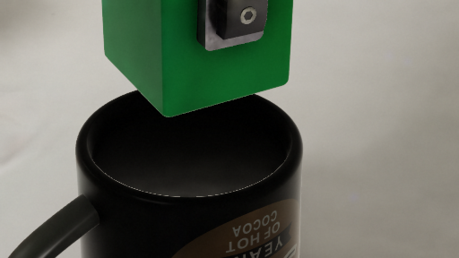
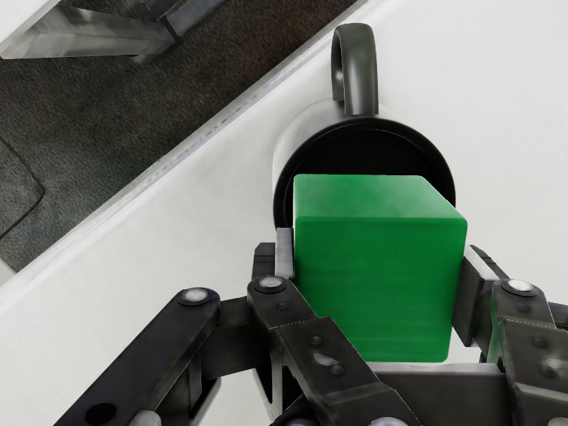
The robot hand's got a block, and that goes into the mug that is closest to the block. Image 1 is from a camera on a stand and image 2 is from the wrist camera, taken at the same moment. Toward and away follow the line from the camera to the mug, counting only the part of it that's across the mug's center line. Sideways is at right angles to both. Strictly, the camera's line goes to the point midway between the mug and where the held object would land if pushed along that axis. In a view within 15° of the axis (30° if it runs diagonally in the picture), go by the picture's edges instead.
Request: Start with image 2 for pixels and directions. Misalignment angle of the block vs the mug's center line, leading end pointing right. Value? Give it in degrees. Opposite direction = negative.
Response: 1

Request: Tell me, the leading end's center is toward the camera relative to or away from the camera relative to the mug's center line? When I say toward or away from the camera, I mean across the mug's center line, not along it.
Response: toward

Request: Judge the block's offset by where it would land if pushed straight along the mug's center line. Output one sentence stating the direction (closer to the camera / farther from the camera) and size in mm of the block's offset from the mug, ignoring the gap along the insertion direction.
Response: The block is 7.0 mm closer to the camera.

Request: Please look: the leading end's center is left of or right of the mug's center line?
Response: left
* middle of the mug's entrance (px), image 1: (189, 136)
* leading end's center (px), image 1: (194, 70)
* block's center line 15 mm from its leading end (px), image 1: (195, 33)
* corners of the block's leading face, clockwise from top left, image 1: (102, 56), (220, 27), (290, 85), (165, 120)
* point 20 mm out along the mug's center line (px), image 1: (189, 91)
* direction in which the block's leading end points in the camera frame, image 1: [-0.02, 0.84, 0.54]
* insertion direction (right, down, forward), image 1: [-0.01, 0.84, 0.54]
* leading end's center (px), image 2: (354, 233)
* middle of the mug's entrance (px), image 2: (365, 212)
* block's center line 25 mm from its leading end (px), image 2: (364, 260)
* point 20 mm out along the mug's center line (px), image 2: (372, 227)
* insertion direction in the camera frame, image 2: [0.00, -0.33, 0.94]
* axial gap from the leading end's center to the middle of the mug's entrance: 34.6 mm
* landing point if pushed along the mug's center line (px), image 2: (344, 205)
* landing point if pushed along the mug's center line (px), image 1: (195, 151)
